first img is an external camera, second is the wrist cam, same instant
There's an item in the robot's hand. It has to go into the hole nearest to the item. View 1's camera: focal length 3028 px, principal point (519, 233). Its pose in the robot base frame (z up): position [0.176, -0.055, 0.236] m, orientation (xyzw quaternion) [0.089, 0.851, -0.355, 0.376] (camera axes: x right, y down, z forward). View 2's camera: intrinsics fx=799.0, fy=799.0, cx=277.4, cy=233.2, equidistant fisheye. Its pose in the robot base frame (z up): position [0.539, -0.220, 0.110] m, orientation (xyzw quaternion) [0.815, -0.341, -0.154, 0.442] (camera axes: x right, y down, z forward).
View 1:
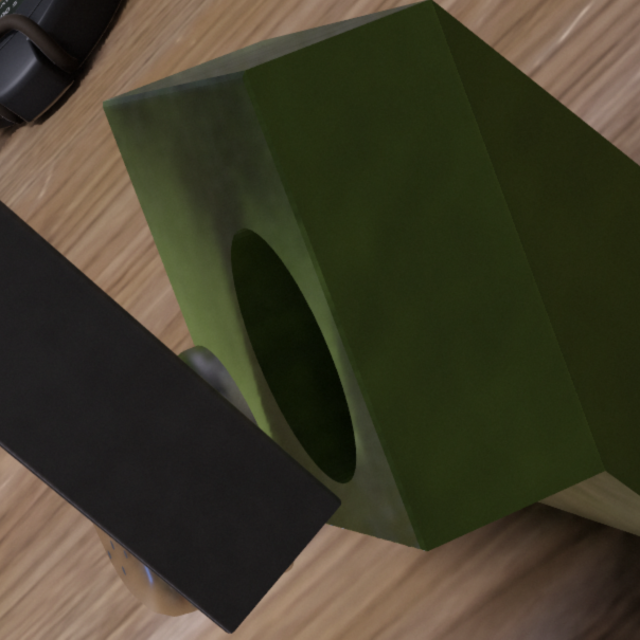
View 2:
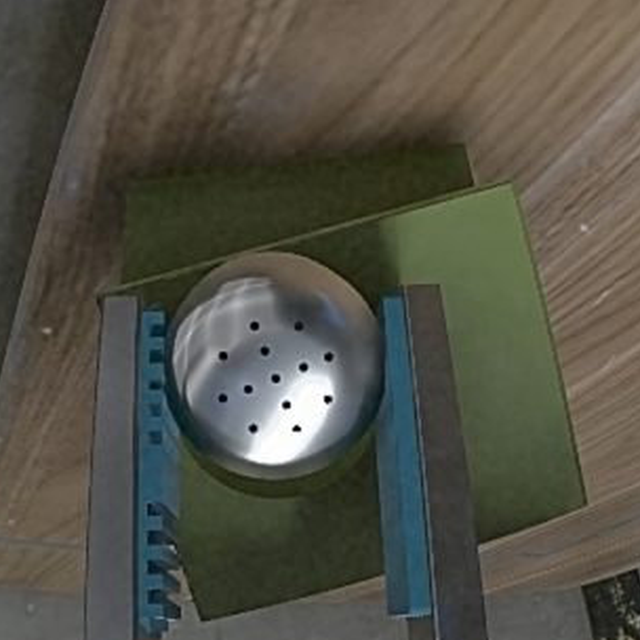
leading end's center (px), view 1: (241, 458)
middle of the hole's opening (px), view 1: (292, 356)
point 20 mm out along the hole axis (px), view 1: (160, 411)
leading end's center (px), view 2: (271, 352)
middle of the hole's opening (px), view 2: (277, 400)
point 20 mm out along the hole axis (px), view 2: (280, 427)
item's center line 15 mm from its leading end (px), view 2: (274, 369)
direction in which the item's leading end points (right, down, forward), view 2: [-0.03, -0.02, 1.00]
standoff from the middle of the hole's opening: 11 mm
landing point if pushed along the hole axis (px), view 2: (270, 342)
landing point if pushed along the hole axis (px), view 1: (315, 426)

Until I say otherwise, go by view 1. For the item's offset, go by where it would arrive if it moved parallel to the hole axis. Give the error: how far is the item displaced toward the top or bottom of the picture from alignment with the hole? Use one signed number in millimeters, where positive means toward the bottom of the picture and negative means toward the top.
+10 mm

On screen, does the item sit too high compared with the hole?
No

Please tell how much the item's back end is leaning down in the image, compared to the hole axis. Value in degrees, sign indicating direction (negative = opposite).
-1

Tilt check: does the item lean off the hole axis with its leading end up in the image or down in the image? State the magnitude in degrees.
1 degree down

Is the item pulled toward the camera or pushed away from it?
pushed

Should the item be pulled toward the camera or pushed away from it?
pulled
